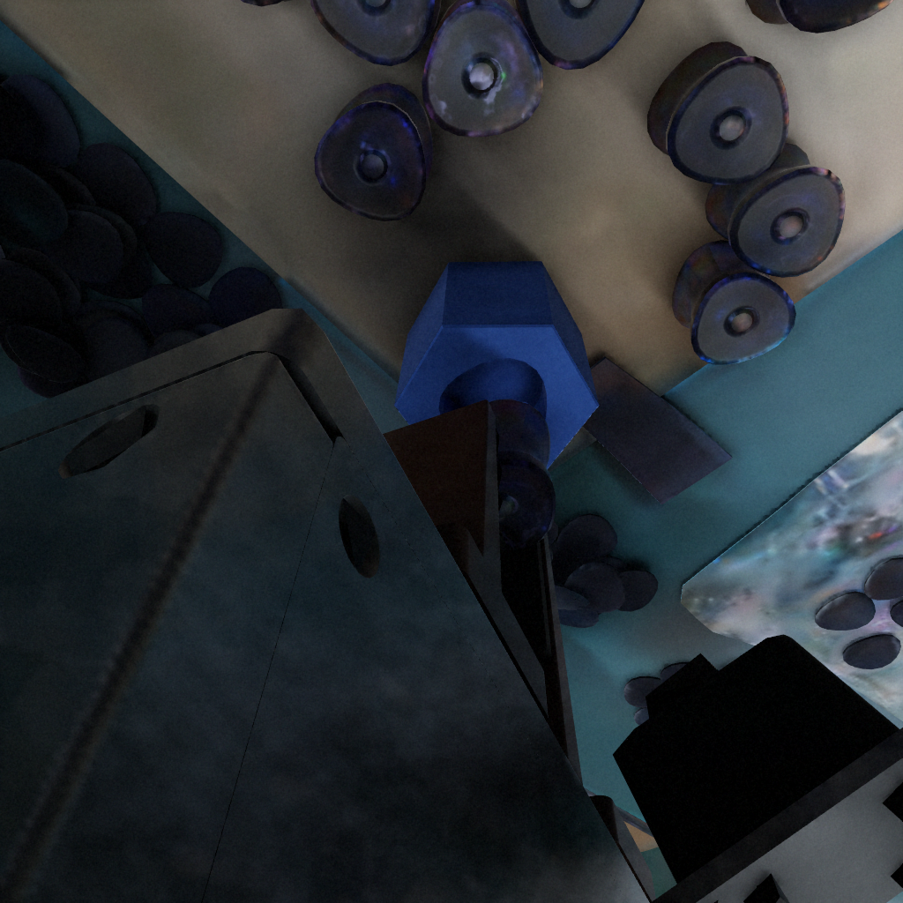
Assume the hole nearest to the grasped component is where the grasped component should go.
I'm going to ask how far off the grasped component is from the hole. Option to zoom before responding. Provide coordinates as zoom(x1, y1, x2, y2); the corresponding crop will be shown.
zoom(430, 310, 630, 510)
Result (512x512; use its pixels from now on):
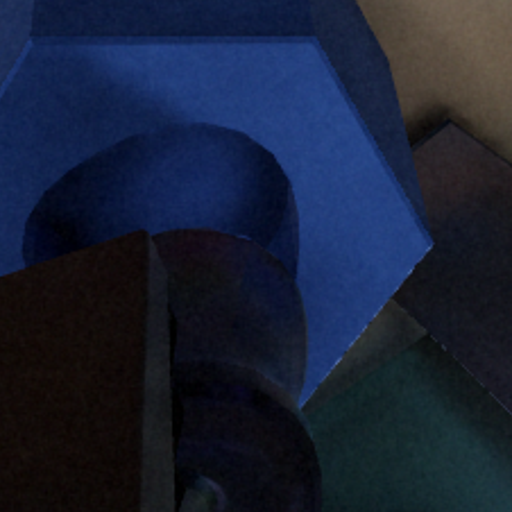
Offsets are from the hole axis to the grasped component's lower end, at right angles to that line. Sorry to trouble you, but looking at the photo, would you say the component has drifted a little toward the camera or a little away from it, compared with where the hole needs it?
away
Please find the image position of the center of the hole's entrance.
(168, 247)
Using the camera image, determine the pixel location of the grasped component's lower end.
(173, 344)
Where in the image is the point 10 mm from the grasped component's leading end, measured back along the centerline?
(175, 419)
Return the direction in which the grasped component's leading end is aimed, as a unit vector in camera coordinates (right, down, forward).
[0.04, -0.60, 0.80]
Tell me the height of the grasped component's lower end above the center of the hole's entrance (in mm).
12
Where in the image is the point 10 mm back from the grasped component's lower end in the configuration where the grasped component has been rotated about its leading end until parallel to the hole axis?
(175, 418)
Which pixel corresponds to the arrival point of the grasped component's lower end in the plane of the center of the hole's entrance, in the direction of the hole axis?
(171, 266)
